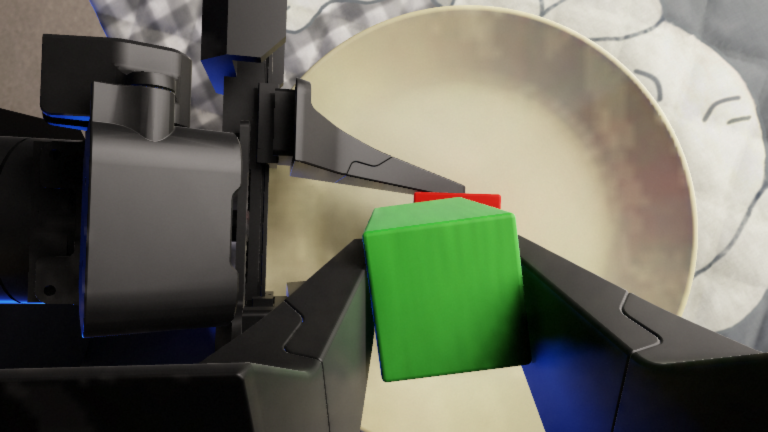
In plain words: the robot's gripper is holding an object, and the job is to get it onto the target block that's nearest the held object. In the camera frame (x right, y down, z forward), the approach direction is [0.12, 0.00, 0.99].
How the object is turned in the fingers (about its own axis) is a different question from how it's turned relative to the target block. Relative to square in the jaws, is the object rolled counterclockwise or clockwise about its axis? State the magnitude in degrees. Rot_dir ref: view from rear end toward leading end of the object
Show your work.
Across its leading end, its midline runs from (379, 252) to (466, 240)
Square in the fingers, that would run from (378, 247) to (467, 245)
So it's rolled about 6° counterclockwise
=> 6 degrees counterclockwise
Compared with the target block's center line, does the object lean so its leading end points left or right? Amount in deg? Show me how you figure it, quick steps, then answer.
Leading end at (422, 246)
50 mm back along its center line: (438, 279)
If it were straight, that would be at (413, 260)
The difference has a component of 24.7 px right
At about 4.66 px/mm, that's 24.7 / 4.66 = 5.3 mm
Its rear end leans asin(5.3 / 50) = 6° that way, so its leading end points left
=> 6 degrees left
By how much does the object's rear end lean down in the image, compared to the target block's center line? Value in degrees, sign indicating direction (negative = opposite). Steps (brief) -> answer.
Leading end at (422, 246)
50 mm back along its center line: (438, 279)
If it were straight, that would be at (413, 260)
The difference has a component of 19.3 px down in the image
At about 4.64 px/mm, that's 19.3 / 4.64 = 4.2 mm
Its rear end leans asin(4.2 / 50) = 5° that way, so its leading end points up in the image
=> 5
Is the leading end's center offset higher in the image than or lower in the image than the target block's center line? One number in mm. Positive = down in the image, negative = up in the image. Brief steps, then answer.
Leading end at (422, 246), target block at (455, 236)
Gap along the axis ≈ 27.9 mm
Pushed straight on, it lands at (425, 242)
Its miss has a component of 5.8 px down in the image
Scale that way ≈ 2.72 px/mm
Offset = 5.8 / 2.72 = 2.1 mm
=> 2.1
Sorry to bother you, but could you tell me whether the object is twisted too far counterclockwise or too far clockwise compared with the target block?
Counterclockwise
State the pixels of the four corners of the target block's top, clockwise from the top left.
(413, 191), (501, 193), (498, 282), (410, 278)
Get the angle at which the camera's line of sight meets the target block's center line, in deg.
3
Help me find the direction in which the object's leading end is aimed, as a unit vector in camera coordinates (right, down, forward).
[0.01, -0.08, 1.00]
